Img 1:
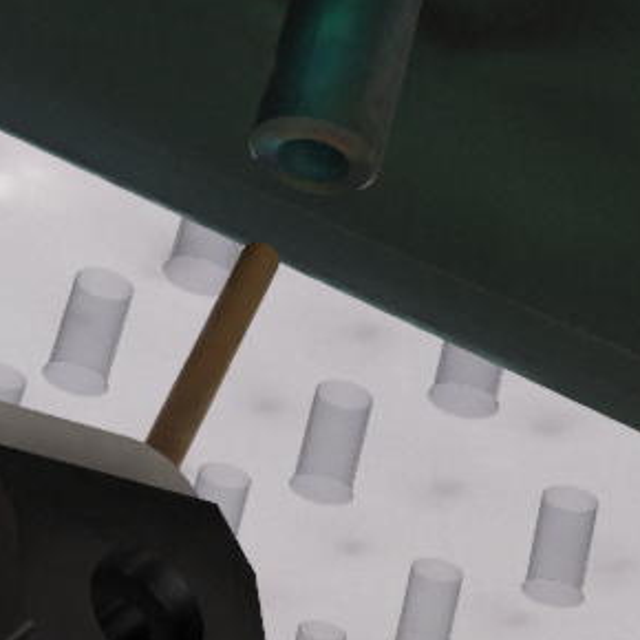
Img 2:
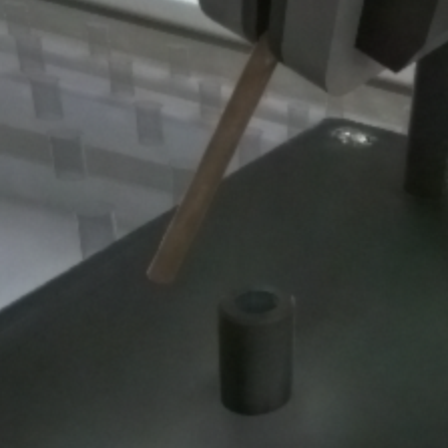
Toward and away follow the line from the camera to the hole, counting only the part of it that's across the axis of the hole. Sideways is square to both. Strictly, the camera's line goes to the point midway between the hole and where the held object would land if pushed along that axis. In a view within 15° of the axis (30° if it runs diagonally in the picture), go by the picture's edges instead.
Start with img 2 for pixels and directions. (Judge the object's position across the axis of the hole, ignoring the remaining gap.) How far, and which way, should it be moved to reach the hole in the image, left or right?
9.3 mm right
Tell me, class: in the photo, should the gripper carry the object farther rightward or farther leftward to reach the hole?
It should carry it farther rightward.
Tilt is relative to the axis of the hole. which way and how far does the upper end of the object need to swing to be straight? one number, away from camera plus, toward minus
-3°
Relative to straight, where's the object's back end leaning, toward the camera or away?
It's leaning away from the camera.
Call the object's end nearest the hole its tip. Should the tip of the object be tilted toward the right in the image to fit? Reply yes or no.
yes
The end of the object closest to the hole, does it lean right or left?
It leans left.
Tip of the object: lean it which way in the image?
Right
